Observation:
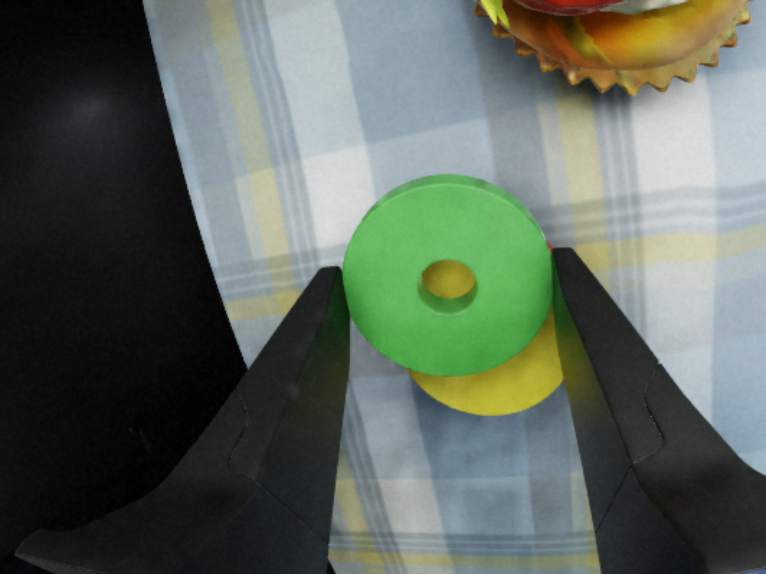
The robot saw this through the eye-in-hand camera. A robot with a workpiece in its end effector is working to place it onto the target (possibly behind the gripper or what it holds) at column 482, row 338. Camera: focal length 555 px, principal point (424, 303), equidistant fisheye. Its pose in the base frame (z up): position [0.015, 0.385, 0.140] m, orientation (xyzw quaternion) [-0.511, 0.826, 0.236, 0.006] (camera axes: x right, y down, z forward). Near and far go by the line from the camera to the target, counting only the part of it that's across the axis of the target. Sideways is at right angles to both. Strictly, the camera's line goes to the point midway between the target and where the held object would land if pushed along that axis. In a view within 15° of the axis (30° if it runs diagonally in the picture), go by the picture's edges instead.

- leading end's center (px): (449, 272)
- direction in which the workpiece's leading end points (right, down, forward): [0.08, -0.45, 0.89]
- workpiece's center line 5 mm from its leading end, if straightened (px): (443, 280)
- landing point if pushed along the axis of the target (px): (453, 265)
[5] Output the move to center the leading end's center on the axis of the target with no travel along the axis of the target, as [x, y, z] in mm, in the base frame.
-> [-18.7, 2.3, 0.0]
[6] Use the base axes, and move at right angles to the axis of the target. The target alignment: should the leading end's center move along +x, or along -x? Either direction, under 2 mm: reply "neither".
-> -x
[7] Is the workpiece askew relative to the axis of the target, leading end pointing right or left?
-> left
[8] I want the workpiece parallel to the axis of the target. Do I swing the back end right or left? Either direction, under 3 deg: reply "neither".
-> left
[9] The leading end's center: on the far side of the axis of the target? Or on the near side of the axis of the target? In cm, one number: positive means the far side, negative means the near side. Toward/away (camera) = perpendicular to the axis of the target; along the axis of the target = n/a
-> -1.35
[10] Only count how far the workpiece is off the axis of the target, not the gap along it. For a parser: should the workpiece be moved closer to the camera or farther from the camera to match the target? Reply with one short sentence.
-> It should be moved farther from the camera.
